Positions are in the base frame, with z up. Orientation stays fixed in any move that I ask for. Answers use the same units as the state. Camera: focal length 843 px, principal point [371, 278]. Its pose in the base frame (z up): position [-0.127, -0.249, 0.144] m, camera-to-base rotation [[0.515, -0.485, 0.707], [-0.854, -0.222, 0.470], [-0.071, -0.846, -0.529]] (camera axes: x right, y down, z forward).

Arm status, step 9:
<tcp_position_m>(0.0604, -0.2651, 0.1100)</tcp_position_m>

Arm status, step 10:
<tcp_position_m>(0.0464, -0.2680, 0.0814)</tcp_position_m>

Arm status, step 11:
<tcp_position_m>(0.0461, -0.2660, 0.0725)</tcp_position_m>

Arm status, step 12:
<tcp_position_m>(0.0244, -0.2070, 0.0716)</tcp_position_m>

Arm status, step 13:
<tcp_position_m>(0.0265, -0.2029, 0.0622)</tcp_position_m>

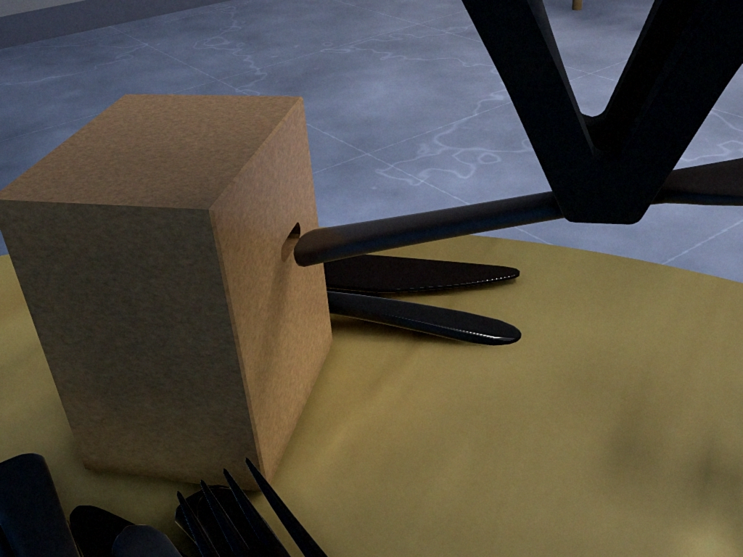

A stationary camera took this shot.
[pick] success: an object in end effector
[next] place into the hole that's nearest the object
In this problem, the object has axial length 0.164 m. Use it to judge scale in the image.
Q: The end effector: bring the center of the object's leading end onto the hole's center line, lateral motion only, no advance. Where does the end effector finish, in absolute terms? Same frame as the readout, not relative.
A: (0.0312, -0.2014, 0.0611)
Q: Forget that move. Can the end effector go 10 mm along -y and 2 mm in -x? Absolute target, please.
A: (0.0245, -0.2129, 0.0622)
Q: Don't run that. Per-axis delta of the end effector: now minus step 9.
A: (-0.0339, 0.0622, -0.0478)
